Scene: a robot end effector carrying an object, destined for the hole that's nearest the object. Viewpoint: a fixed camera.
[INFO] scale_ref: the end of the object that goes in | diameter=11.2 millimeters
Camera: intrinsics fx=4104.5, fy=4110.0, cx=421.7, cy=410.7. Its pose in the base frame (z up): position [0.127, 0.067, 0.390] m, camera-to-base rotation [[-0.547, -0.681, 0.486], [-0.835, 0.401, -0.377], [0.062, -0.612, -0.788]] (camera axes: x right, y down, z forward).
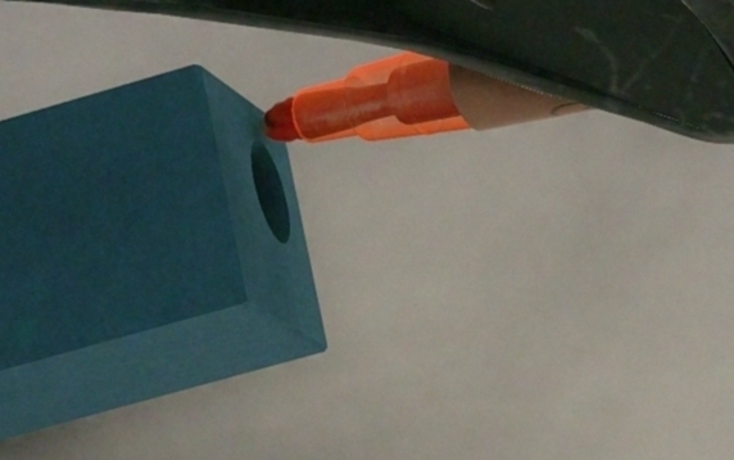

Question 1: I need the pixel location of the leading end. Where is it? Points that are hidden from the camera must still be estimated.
x=261, y=127
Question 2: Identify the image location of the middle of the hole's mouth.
x=270, y=192
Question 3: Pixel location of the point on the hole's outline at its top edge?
x=255, y=140
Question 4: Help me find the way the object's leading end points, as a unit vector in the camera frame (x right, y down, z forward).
[-0.87, 0.15, 0.47]
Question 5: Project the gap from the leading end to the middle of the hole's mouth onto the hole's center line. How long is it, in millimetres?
0.6 mm
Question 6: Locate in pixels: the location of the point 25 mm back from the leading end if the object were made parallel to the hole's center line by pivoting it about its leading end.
x=473, y=66
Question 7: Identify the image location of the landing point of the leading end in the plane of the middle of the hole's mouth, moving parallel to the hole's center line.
x=256, y=129
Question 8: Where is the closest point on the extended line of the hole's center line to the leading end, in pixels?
x=276, y=190
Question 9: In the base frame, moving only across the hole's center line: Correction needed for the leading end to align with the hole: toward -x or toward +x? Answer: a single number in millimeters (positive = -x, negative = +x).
6.2
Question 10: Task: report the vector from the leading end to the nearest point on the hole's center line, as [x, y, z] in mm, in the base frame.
[-6.2, 1.8, -3.5]
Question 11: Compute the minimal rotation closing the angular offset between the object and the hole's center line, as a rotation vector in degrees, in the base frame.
[10, 0, 12]
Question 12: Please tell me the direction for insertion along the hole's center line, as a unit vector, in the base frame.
[0.46, 0.80, -0.39]
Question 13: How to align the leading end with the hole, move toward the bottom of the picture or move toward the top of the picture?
down
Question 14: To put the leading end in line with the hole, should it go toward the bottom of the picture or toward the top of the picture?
down
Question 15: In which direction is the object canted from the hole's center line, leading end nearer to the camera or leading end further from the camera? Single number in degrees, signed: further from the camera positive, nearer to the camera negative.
15.1
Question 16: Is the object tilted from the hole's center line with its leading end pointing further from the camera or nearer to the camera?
further
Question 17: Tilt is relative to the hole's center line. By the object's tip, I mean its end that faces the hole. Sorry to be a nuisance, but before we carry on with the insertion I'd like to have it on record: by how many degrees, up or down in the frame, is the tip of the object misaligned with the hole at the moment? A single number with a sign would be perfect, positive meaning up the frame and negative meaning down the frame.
+3.8°
